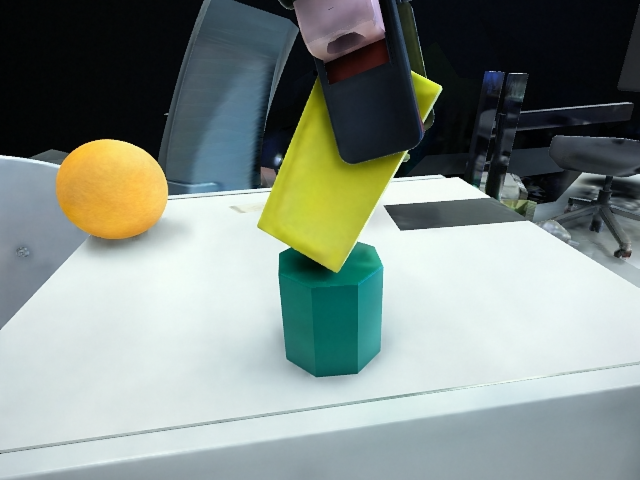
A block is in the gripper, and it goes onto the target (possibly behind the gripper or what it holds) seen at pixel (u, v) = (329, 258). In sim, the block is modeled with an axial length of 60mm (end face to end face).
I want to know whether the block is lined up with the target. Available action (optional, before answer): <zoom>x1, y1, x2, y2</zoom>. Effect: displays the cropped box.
<zoom>210, 110, 460, 360</zoom>
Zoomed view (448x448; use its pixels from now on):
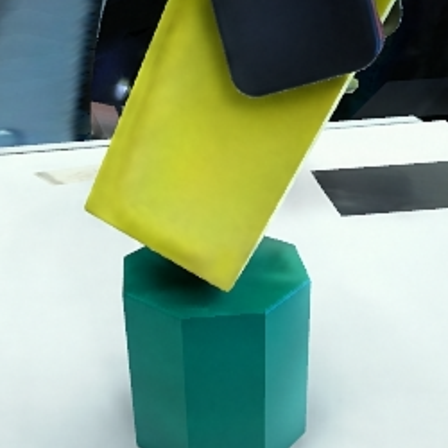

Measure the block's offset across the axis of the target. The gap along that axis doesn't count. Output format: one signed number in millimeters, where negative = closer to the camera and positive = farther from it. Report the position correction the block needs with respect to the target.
3.4

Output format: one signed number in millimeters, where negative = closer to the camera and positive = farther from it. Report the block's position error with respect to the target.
-3.4

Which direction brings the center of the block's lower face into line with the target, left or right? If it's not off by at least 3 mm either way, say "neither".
right

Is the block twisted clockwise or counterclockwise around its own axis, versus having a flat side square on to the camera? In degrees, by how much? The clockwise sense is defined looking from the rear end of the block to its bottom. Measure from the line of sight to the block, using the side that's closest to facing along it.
clockwise, 8°

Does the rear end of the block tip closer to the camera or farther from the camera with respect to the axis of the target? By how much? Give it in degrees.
closer, 4°

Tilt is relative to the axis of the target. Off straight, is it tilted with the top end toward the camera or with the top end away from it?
Top toward

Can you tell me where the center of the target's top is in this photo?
[213, 265]

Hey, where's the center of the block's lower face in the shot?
[180, 224]

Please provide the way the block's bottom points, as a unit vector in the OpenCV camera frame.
[-0.40, 0.80, 0.44]

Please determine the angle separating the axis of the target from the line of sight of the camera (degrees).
62°

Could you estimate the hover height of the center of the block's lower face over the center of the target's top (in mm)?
11.2 mm

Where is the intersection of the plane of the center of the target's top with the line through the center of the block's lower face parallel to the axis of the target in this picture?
[183, 275]

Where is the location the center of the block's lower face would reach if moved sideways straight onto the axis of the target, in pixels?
[212, 216]
